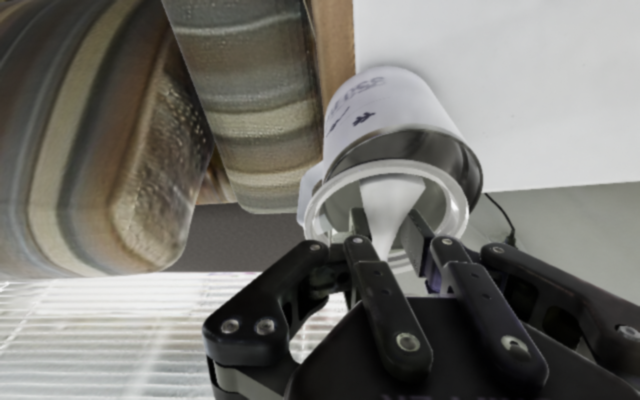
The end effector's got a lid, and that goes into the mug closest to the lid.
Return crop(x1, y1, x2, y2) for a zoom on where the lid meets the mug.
crop(260, 0, 550, 290)
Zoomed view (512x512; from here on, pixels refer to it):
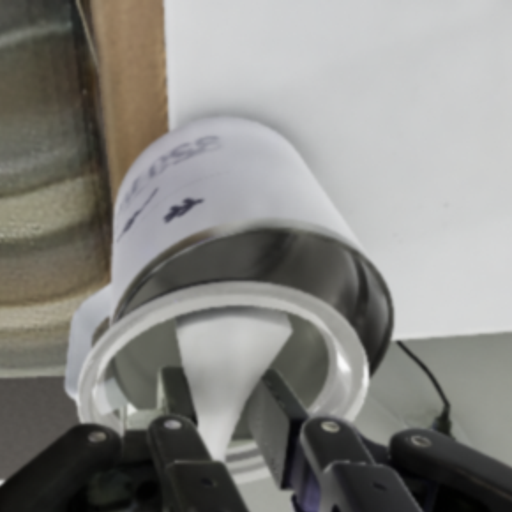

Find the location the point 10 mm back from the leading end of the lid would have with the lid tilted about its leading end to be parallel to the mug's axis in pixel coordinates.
(217, 404)

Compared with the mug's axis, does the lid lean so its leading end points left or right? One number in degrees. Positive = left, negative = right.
0.5

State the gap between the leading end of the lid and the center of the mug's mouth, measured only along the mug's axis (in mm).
2.0 mm

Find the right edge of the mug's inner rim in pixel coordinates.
(390, 324)

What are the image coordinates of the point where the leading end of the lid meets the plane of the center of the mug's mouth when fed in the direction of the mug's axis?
(213, 378)

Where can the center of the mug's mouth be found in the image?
(246, 353)

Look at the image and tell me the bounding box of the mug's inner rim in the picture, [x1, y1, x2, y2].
[113, 233, 388, 438]

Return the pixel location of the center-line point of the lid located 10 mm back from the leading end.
(218, 405)

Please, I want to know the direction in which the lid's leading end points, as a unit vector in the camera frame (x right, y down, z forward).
[0.02, -0.68, 0.73]

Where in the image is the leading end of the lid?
(213, 382)

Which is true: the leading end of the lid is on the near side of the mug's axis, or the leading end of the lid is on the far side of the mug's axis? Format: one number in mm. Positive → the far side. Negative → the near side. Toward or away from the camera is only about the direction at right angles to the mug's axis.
8.2

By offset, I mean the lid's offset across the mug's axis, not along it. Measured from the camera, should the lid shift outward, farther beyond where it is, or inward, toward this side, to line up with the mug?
Inward
